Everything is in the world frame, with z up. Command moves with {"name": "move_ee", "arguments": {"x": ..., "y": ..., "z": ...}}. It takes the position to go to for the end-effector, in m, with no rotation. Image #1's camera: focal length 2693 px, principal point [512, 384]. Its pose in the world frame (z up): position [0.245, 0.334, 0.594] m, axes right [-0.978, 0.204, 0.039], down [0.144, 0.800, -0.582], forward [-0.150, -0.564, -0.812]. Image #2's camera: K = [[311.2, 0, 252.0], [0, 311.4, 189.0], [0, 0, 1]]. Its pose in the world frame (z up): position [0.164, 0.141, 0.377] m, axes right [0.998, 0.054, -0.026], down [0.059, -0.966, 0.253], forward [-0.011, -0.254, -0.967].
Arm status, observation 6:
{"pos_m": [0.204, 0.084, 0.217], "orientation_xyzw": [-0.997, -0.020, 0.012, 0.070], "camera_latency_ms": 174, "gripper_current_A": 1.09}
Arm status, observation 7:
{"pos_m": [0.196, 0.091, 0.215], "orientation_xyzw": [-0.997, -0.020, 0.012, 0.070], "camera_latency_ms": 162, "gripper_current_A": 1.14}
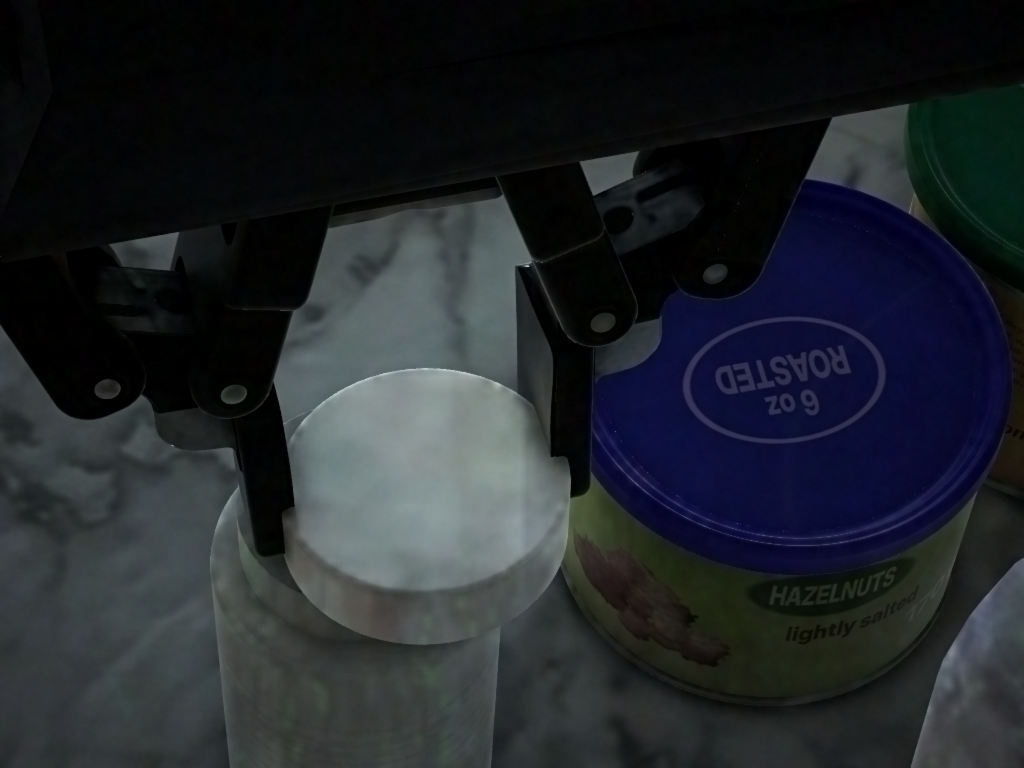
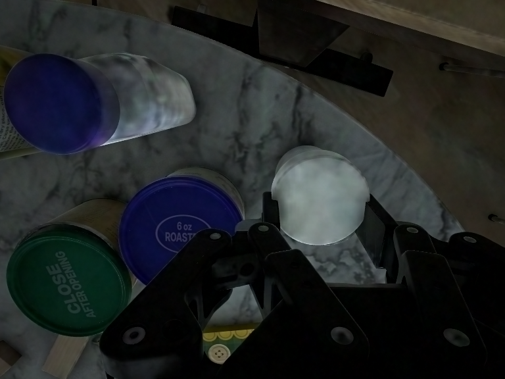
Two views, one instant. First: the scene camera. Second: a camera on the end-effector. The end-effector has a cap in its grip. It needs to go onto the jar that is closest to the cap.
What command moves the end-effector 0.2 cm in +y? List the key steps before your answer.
Now at [0.196, 0.091, 0.215]
Move by [0.000, 0.002, 0.000]
x: 0.196 + 0.000 = 0.196
y: 0.091 + 0.002 = 0.093
z: 0.215 + 0.000 = 0.215
Answer: {"name": "move_ee", "arguments": {"x": 0.196, "y": 0.093, "z": 0.215}}
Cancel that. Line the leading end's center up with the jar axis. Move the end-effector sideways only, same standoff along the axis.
{"name": "move_ee", "arguments": {"x": 0.205, "y": 0.079, "z": 0.215}}
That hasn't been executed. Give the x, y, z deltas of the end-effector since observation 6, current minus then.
[-0.008, 0.007, -0.002]
